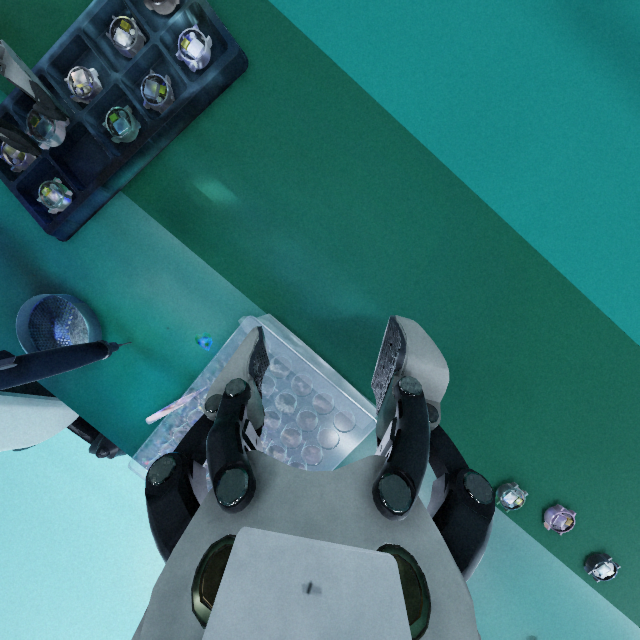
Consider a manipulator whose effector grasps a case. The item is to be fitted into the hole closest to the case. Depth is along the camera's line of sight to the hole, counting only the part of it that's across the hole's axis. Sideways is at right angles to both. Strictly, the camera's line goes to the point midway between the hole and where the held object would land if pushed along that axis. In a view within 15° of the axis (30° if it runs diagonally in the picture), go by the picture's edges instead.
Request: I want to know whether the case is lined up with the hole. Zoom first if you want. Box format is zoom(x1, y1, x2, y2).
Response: zoom(0, 40, 180, 220)
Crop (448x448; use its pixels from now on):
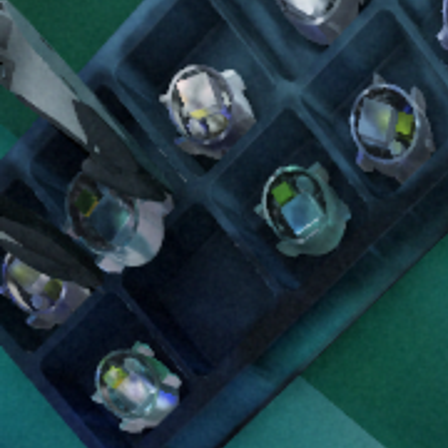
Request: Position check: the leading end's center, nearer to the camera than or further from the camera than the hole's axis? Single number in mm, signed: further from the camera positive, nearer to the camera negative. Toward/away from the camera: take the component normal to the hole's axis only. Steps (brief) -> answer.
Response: Leading end at (130,226), hole at (199,290)
Gap along the axis ≈ 20.5 mm
Pushed straight in, it lands at (183,258)
Its miss has a component of 26.7 px further from the camera
Scale that way ≈ 2.0 px/mm
Offset = 26.7 / 2.0 = 13.4 mm
=> 13.4
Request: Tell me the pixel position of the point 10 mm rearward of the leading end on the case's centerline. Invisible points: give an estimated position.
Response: (101,209)
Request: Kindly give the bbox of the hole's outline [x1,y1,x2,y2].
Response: [118, 197, 281, 380]
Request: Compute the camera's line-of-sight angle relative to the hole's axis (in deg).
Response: 53°
